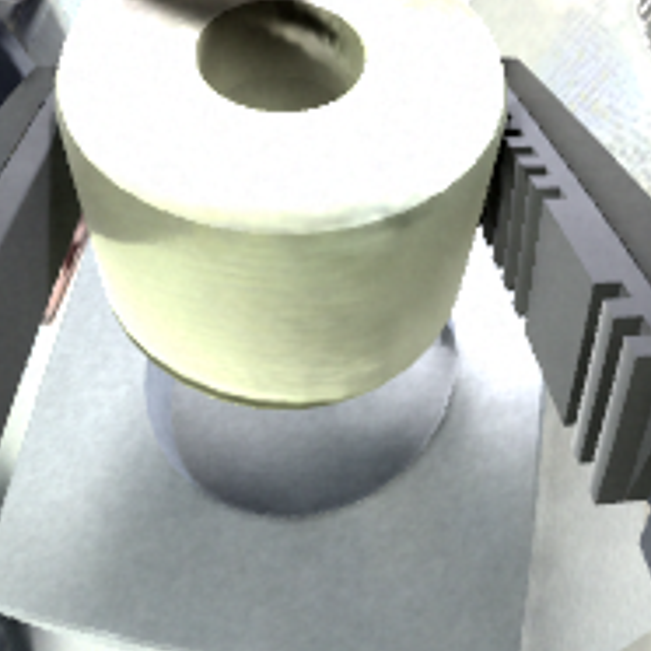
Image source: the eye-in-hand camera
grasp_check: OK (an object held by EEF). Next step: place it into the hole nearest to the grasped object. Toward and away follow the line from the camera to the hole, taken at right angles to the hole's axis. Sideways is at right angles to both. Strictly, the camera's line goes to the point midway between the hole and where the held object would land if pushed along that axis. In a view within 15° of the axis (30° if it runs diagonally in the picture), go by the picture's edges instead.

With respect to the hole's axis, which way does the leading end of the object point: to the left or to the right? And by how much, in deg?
left, 15°
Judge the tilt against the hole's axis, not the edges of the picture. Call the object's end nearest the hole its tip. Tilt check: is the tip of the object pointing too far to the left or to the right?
left
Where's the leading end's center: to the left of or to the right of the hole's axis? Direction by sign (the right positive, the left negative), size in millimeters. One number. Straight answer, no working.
+5
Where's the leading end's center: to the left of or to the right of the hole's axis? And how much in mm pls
right, 5 mm
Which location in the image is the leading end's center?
(282, 250)
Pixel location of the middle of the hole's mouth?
(294, 359)
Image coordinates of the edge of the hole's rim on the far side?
(234, 244)
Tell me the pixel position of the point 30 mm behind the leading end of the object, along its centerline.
(281, 51)
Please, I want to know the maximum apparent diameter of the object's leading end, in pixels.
357 px
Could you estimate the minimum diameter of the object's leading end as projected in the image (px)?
292 px
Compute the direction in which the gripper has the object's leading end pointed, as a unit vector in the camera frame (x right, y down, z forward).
[0.02, 0.63, 0.78]
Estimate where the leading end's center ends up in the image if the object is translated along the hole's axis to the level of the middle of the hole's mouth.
(331, 350)
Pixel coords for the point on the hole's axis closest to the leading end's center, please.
(237, 261)
